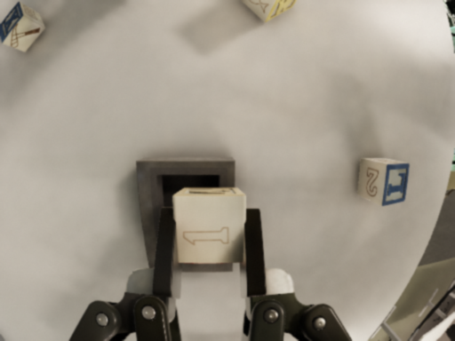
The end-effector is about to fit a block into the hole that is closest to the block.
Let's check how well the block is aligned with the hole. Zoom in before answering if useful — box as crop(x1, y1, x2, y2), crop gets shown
crop(80, 110, 280, 310)
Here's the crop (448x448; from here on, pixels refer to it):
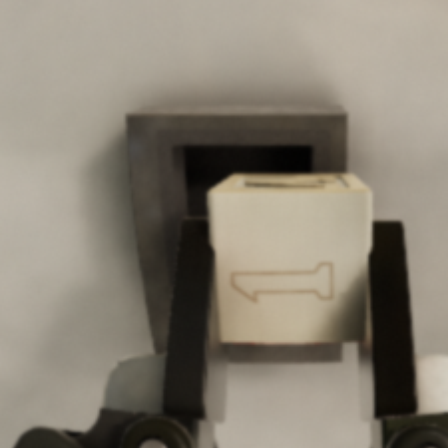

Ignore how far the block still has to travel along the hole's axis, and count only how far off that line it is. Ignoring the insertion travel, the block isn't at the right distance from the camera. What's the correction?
Bring it closer to the camera.

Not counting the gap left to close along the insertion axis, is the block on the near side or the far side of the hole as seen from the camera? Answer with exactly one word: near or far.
far

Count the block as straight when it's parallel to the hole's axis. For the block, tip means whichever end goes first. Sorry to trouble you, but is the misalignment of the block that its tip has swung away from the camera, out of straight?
Yes

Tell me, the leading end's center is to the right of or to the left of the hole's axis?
right

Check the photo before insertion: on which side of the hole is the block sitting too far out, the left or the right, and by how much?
The right, 13 mm

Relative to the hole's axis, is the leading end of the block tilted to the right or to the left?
right

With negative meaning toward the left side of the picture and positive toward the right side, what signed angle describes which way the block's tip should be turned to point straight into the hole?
-2°
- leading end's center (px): (293, 234)
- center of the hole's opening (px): (244, 214)
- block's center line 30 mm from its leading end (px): (291, 272)
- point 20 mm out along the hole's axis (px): (235, 245)
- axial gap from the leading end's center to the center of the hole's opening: 5 mm
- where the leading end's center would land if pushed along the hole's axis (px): (293, 227)
